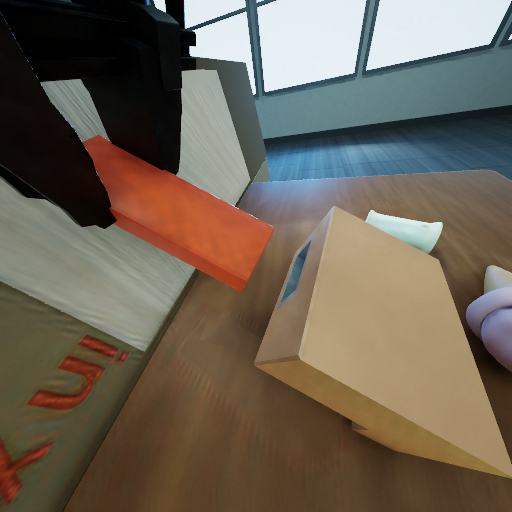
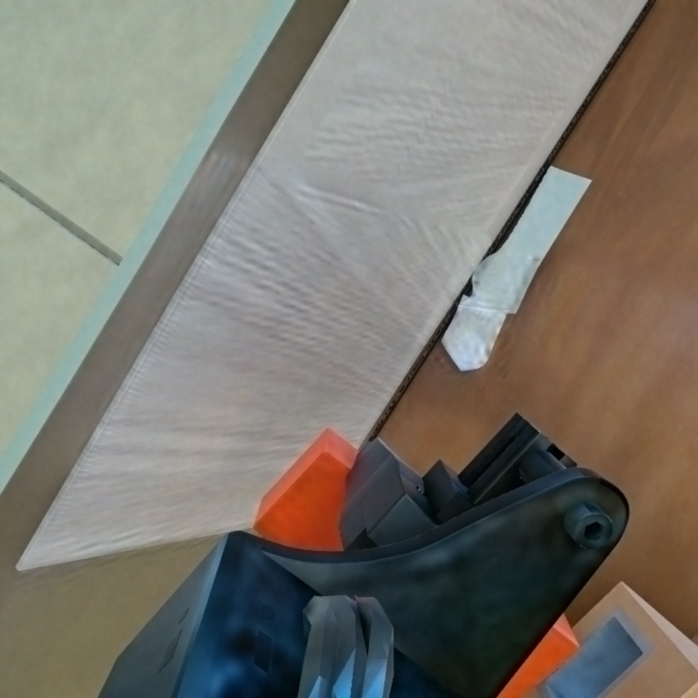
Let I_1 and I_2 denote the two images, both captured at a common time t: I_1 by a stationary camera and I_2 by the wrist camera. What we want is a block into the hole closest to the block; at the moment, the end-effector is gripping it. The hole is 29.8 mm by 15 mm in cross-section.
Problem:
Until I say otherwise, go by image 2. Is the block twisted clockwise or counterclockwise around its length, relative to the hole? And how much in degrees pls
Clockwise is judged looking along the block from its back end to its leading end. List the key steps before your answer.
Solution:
Across its leading end, its midline runs from (498, 689) to (572, 629)
Matched to the hole, that would run from (500, 694) to (570, 625)
So it's rolled about 7° clockwise
=> 7° clockwise

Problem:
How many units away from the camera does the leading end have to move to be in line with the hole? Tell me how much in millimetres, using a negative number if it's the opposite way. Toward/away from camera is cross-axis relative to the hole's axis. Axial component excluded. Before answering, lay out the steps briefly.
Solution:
Image 2: leading end at (534, 660), hole at (590, 668)
Image 1: leading end at (258, 259), hole at (296, 269)
Let g be the gap along the axis, d the offset away from image 2's camera, and s the offset downward in image 2
s ≈ 7.9 mm
In image 2 it looks 11.9 mm out along the axis: 0.71 g + 0.7 d - 0.02 s = 11.9
In image 1 it looks 15.7 mm out along the axis: 0.98 g + 0.11 d - 0.18 s = 15.7
Solving: g = 17.5 mm, d = -0.6 mm
=> 0.6

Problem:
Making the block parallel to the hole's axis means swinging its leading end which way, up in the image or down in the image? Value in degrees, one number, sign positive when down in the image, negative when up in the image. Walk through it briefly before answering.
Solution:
Leading end at (534, 660)
50 mm back along its center line: (400, 559)
If it were straight, that would be at (402, 555)
The difference has a component of 4.2 px down in the image
At about 3.92 px/mm, that's 4.2 / 3.92 = 1.1 mm
Its back end leans asin(1.1 / 50) = 1° that way, so its leading end points up in the image
=> 1

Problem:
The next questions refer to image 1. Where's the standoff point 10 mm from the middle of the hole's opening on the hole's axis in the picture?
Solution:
(277, 259)

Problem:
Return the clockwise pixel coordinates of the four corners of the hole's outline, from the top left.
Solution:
(311, 239), (295, 289), (280, 302), (297, 256)

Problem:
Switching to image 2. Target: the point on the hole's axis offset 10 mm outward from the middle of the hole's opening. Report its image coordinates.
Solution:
(567, 649)

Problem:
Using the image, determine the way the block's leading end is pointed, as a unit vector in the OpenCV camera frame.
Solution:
[0.76, 0.63, 0.17]

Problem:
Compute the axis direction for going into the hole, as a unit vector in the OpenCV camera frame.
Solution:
[0.75, 0.64, 0.16]

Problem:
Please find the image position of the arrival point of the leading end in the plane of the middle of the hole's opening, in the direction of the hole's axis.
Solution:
(577, 694)

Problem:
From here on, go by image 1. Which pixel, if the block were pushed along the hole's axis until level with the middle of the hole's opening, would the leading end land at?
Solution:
(295, 279)
